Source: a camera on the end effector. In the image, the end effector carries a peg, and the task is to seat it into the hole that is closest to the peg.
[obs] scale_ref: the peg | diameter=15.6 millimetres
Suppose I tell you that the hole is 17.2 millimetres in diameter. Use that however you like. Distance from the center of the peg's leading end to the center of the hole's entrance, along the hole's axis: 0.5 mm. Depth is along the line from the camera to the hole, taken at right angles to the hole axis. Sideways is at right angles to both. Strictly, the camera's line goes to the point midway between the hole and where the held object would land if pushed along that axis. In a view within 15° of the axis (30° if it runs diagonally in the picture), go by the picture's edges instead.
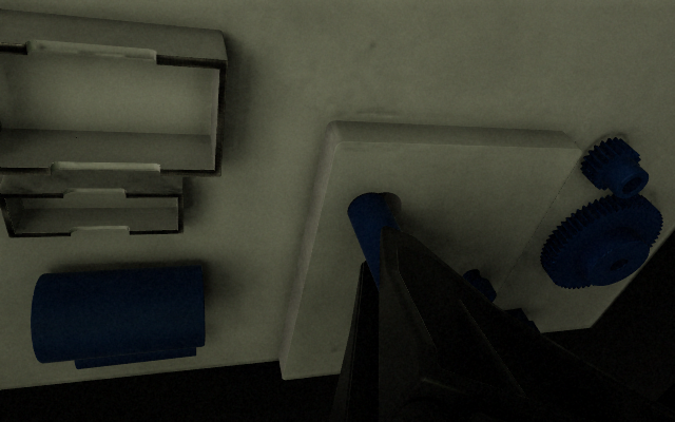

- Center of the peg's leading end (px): (366, 207)
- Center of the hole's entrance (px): (380, 209)
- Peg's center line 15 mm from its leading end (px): (378, 234)
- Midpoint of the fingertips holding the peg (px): (389, 249)
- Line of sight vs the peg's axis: 45.1 degrees
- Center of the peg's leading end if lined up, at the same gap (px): (380, 210)
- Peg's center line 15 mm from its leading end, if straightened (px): (378, 234)
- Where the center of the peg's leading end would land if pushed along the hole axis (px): (366, 206)

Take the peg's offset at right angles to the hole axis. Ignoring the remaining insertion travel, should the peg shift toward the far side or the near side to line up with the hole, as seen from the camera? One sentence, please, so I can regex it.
It should shift toward the far side.

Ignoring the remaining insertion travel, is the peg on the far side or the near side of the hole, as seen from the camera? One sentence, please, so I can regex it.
It is on the near side.
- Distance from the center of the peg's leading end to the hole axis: 6.6 mm
